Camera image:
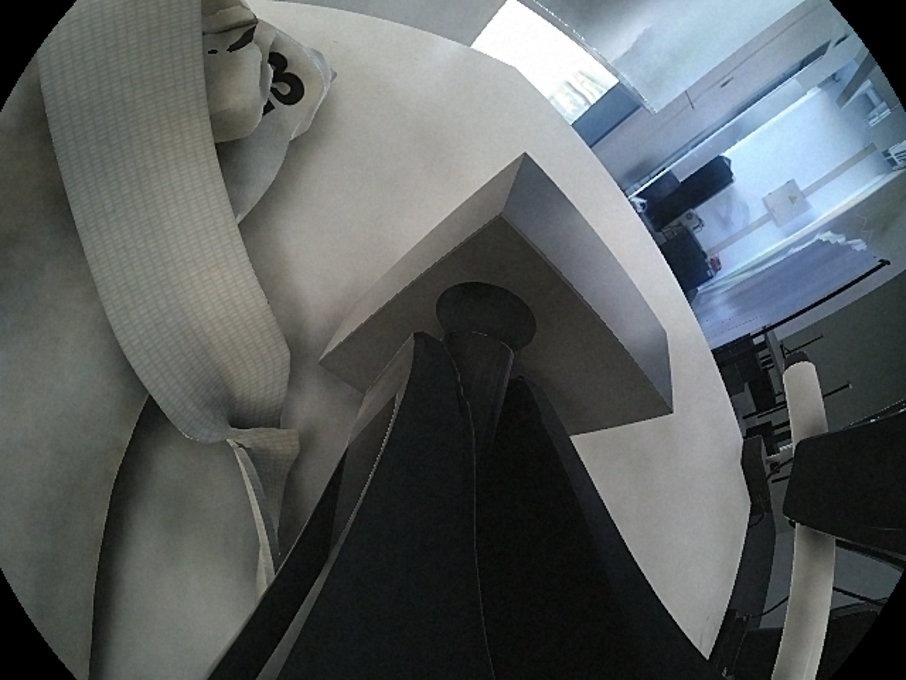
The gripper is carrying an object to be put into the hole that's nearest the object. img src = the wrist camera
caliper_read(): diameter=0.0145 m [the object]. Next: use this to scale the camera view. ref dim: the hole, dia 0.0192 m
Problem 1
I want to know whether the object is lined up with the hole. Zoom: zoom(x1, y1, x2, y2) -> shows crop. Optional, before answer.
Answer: zoom(390, 270, 600, 480)
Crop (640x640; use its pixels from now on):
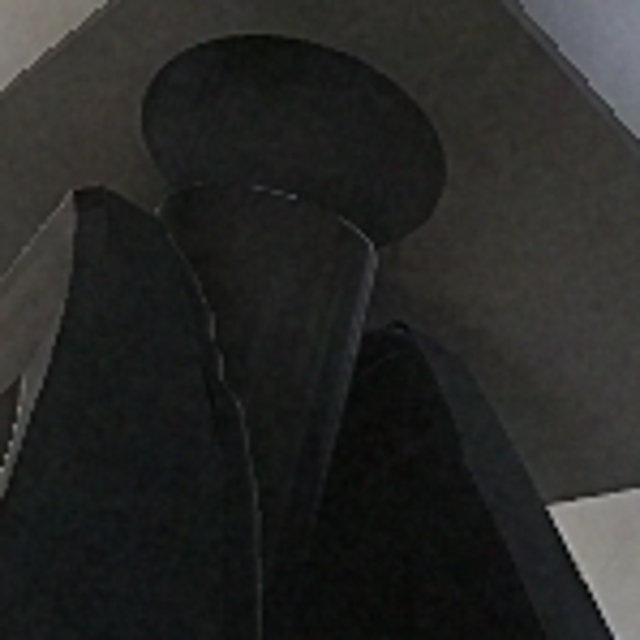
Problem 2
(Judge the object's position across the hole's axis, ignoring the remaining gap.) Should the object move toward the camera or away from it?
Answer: toward
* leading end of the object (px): [267, 240]
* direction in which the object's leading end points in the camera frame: [0.27, -0.87, 0.42]
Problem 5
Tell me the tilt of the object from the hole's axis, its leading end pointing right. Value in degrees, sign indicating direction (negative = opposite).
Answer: -2.5
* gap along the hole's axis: 3.1 mm
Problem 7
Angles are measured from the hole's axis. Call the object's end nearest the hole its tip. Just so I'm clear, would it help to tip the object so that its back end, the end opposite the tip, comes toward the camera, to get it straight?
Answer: Yes
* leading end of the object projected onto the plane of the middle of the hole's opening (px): [279, 203]
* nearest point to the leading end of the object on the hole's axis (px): [278, 192]
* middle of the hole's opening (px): [290, 155]
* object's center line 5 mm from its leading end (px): [247, 312]
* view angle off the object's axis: 65.6°
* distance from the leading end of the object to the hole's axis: 4.9 mm
